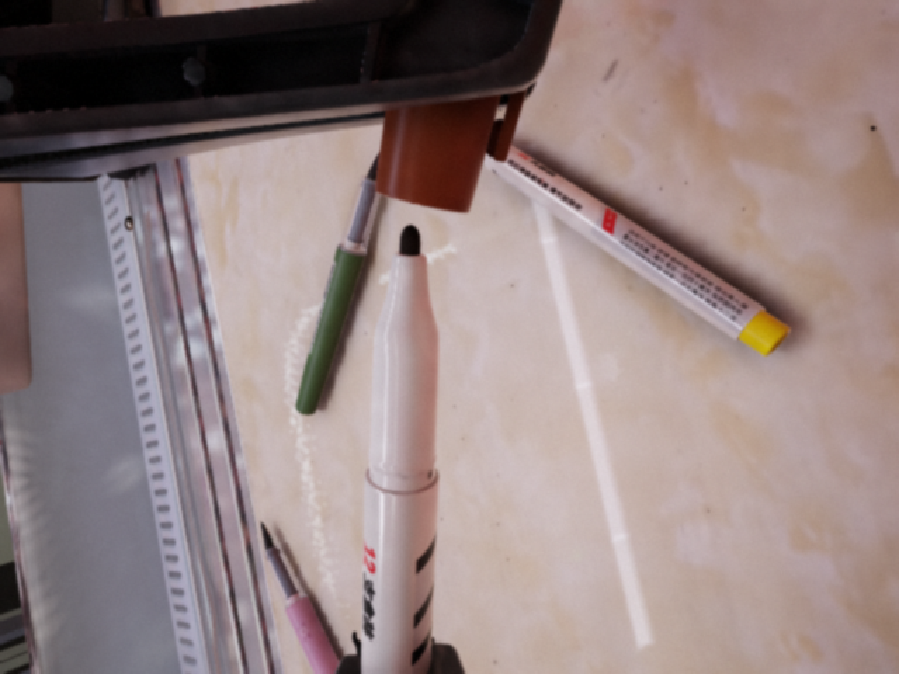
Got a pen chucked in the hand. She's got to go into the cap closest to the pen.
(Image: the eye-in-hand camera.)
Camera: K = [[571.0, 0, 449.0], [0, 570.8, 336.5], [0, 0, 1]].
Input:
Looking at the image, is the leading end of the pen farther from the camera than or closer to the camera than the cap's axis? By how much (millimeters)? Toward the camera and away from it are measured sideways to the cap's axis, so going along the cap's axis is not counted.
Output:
Hard to tell from this view: probably between 4.0 mm closer and 6.0 mm farther. I'd look again from closer, or from another side.
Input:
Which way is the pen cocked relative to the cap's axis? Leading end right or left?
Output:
left
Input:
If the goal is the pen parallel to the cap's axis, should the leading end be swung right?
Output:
yes
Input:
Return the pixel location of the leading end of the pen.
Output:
(410, 224)
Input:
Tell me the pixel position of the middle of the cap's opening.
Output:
(422, 202)
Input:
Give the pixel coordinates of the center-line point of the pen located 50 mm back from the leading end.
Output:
(398, 580)
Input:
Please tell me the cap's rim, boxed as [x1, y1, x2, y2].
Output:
[380, 192, 463, 212]
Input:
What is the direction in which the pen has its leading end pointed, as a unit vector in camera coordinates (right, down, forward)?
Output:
[0.05, -0.95, -0.30]
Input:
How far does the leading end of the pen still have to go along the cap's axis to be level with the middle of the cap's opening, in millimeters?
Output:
3.0 mm
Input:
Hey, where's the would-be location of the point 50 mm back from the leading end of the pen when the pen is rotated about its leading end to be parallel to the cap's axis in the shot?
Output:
(338, 576)
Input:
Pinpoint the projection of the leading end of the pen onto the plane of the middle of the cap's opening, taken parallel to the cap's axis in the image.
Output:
(416, 199)
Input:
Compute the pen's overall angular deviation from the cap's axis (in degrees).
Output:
10°
